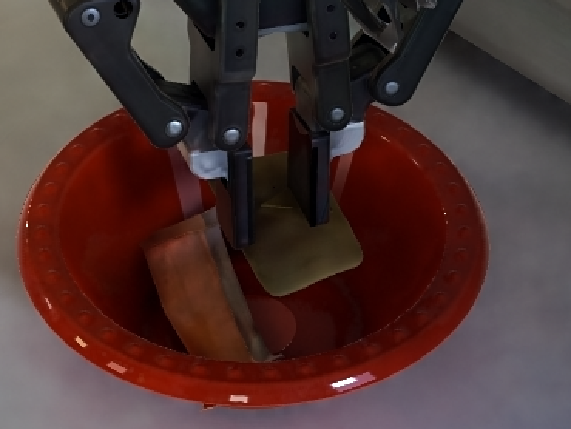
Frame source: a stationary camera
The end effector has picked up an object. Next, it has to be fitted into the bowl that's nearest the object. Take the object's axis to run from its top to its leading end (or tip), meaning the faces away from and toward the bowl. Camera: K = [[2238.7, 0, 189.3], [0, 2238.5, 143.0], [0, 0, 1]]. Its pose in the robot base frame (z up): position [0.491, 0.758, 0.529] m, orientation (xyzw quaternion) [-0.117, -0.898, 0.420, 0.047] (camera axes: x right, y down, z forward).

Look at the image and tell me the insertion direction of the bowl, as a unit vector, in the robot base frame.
[0.00, 0.00, -1.00]
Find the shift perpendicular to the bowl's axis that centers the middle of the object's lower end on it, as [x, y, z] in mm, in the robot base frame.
[9.6, -3.8, 0.0]
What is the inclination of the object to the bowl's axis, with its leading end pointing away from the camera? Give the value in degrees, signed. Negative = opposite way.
-1
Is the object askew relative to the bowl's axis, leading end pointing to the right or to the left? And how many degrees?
Right, 1°
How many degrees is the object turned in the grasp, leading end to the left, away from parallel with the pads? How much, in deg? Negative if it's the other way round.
-3
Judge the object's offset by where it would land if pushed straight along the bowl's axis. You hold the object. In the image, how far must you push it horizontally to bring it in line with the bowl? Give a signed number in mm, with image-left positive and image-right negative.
+10 mm
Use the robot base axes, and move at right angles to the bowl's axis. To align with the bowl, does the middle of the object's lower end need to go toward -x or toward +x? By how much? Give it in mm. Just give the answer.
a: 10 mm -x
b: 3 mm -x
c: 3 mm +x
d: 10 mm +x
d
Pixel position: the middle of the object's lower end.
[284, 222]
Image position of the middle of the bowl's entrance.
[252, 222]
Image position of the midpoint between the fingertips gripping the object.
[270, 225]
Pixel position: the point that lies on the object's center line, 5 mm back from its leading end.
[284, 210]
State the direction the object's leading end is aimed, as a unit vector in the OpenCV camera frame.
[0.03, 0.78, 0.63]
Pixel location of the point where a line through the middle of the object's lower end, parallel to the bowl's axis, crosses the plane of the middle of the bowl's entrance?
[284, 224]
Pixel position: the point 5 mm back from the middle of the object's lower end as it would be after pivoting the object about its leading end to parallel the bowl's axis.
[285, 210]
